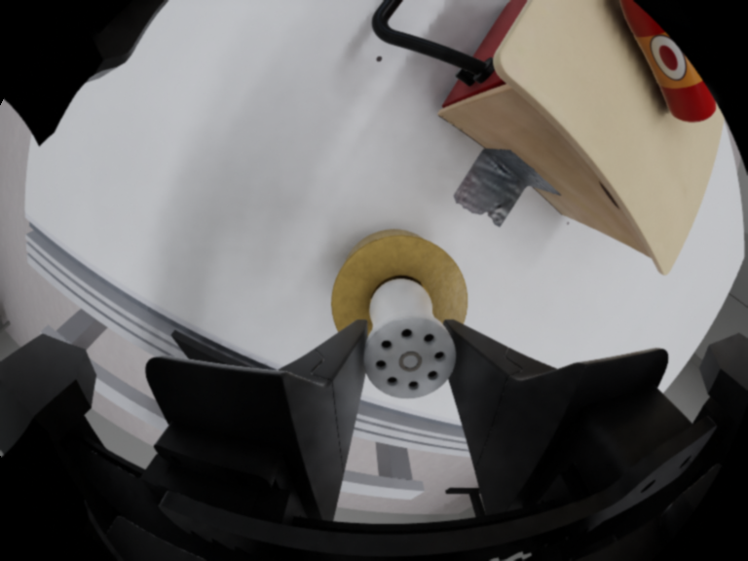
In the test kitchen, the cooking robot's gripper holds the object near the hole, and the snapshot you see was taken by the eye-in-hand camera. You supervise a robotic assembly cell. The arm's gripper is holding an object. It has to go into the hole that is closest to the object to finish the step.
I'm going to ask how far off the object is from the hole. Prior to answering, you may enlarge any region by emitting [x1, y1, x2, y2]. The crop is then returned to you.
[320, 230, 450, 360]
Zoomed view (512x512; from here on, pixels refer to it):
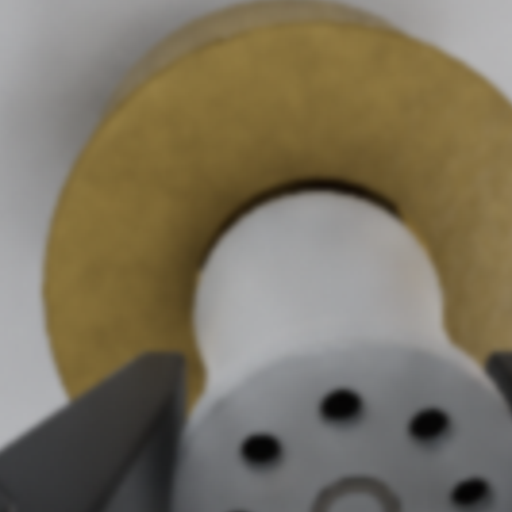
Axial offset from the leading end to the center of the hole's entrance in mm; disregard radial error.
Unclear from nearly end-on: about 0 to 12 mm. A side view would help.
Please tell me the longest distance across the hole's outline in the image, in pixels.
242 px
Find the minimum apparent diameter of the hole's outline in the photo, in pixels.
231 px
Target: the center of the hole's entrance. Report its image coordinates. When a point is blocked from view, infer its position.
x=317, y=297
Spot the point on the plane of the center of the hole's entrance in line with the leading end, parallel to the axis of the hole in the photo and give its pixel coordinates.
x=315, y=301
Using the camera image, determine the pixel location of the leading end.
x=317, y=307
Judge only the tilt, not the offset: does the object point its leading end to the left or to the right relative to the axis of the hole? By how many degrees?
Right, 1°
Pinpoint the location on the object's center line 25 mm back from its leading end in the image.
x=330, y=379
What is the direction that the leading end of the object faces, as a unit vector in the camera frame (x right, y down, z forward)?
[0.03, -0.21, 0.98]
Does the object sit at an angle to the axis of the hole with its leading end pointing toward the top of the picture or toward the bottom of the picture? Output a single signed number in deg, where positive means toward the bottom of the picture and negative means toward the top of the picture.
-3
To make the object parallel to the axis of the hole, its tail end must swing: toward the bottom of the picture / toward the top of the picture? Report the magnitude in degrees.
Up, 3°
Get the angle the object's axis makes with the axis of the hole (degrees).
4°
